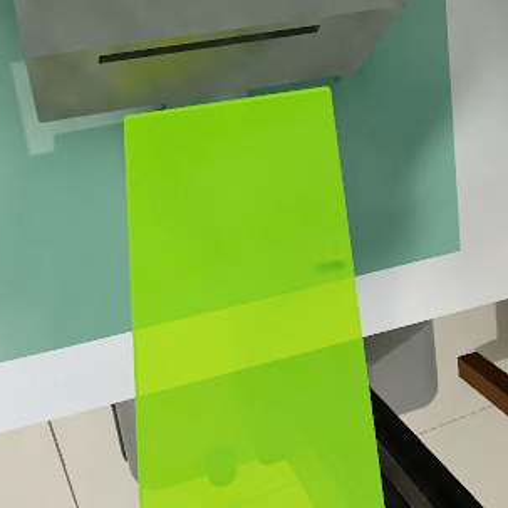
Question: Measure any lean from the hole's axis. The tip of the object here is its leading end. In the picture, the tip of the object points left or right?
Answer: right

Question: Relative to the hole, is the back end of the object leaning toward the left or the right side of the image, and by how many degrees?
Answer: Toward the left side, 10 degrees

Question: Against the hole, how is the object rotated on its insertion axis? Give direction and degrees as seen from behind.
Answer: Anticlockwise 21°

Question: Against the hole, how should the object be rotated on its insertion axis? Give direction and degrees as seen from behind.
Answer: Clockwise 21°

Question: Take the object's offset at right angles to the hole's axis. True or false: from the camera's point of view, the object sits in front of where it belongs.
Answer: False
